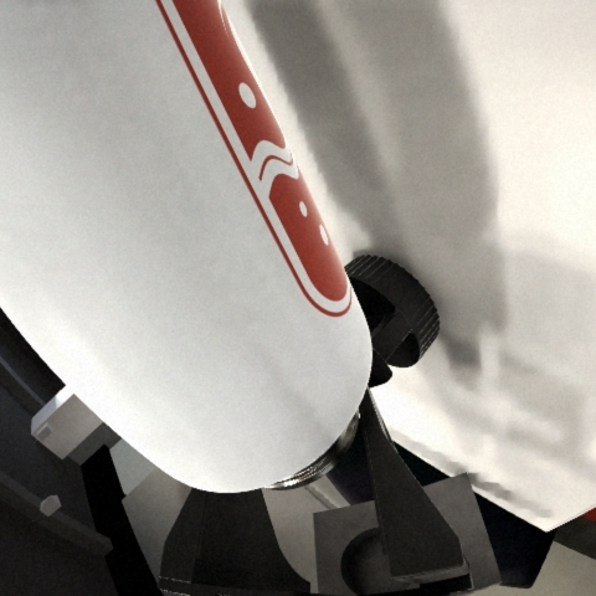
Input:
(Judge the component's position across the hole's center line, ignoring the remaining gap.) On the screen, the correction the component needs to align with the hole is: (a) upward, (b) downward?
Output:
(b) downward

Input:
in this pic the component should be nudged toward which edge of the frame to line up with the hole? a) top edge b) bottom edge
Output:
b

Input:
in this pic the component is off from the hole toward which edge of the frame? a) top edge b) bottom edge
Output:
a

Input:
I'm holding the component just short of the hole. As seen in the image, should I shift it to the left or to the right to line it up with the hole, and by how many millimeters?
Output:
To the left, 22 mm

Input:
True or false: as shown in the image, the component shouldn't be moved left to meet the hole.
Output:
False

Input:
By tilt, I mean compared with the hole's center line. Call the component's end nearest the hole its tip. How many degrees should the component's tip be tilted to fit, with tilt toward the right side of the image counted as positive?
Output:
-1.6°

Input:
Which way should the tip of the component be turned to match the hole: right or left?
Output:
Left

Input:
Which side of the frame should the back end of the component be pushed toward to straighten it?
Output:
Right
